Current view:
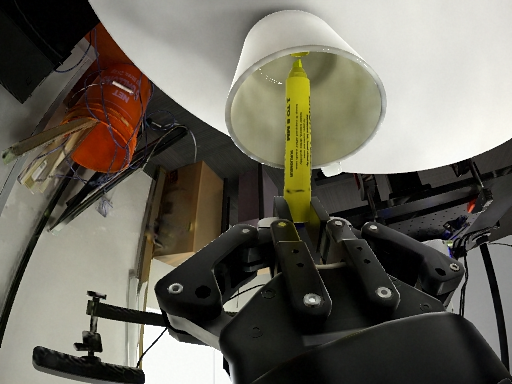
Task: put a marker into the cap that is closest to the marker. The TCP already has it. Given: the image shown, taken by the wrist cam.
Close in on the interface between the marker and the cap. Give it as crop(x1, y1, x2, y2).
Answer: crop(250, 10, 350, 110)
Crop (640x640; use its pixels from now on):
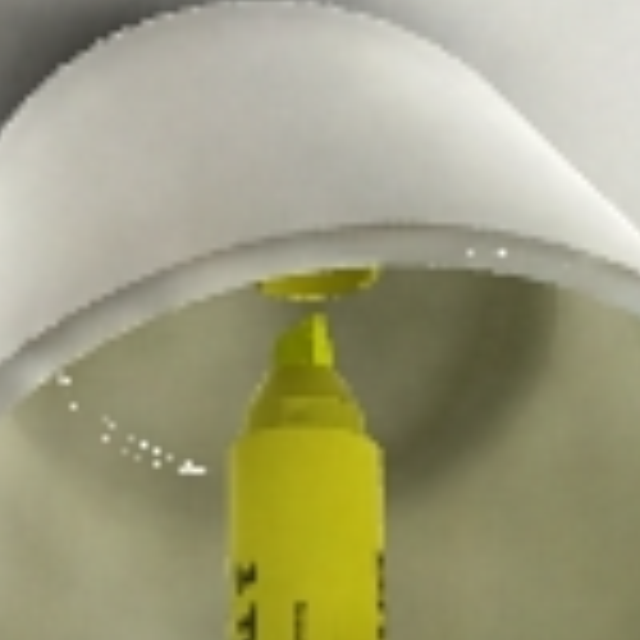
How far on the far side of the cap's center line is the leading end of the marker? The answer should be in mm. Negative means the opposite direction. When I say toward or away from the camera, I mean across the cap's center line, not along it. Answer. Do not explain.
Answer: -2.2
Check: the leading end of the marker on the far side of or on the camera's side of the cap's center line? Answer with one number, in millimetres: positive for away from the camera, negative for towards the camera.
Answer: -2.2
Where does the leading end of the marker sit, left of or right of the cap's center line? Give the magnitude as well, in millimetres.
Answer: left, 0.3 mm
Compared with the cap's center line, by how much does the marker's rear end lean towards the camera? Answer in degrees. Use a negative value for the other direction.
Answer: 2
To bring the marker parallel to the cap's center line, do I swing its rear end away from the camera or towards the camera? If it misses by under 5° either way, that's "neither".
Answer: neither
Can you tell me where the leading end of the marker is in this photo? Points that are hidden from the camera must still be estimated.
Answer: [304, 316]
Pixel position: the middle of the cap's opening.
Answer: [306, 270]
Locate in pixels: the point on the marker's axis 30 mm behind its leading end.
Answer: [311, 577]
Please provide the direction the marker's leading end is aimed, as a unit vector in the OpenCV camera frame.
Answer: [0.01, -1.00, -0.08]
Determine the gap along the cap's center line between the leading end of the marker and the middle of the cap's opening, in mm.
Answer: 6.7 mm
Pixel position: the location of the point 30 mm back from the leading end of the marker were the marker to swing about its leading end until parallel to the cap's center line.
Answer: [309, 579]
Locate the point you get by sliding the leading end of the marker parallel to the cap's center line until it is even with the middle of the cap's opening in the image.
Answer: [303, 262]
